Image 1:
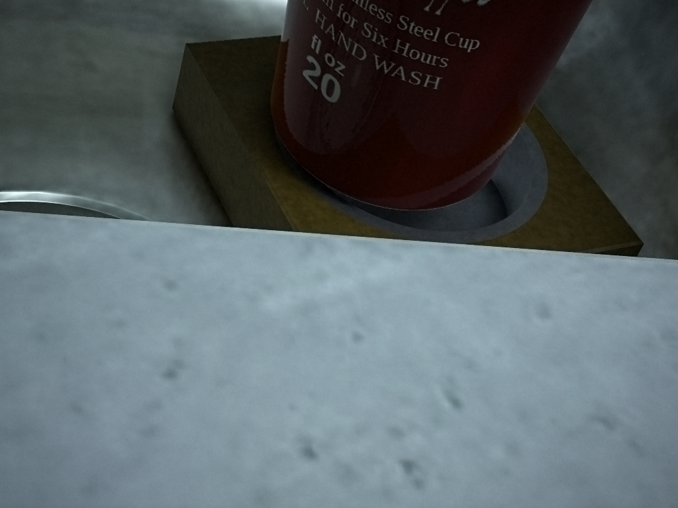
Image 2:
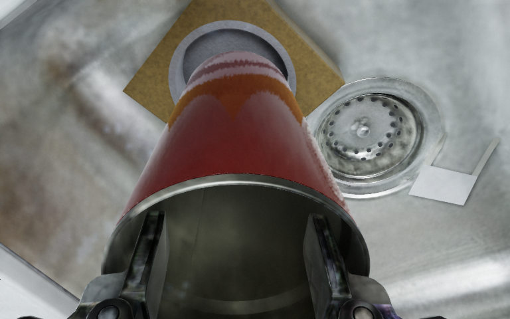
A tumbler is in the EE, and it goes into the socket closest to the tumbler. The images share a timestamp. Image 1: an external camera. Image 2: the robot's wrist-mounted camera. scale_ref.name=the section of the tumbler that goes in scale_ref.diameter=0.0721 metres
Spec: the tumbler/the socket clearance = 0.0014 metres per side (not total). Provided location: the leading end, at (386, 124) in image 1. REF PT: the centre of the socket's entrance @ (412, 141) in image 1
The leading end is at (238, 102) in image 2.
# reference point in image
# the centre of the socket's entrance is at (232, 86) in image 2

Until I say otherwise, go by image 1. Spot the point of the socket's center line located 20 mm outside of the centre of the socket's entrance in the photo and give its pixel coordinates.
(432, 89)
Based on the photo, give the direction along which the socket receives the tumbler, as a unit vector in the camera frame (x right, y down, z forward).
[-0.24, 0.69, 0.68]
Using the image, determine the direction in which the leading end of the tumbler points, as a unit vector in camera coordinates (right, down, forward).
[-0.23, 0.63, 0.74]
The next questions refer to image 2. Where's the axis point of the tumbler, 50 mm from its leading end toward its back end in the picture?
(238, 141)
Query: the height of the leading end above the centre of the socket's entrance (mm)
5 mm
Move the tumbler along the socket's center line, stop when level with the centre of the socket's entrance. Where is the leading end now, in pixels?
(238, 99)
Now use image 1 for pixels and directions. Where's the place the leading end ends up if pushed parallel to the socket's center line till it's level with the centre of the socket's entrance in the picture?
(381, 137)
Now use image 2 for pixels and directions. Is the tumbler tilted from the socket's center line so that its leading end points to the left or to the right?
left
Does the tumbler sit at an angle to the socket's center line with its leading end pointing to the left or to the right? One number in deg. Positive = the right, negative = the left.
-4
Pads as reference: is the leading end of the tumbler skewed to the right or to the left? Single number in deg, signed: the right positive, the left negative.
0
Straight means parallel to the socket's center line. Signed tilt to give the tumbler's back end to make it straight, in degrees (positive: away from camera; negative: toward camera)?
+2°
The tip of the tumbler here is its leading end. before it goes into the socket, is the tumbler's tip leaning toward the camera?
no
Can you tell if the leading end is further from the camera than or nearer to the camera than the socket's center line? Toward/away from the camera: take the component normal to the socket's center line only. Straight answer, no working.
further
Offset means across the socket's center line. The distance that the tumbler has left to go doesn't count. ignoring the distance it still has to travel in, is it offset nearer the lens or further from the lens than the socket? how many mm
further from the lens, 8 mm
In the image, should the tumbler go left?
Yes
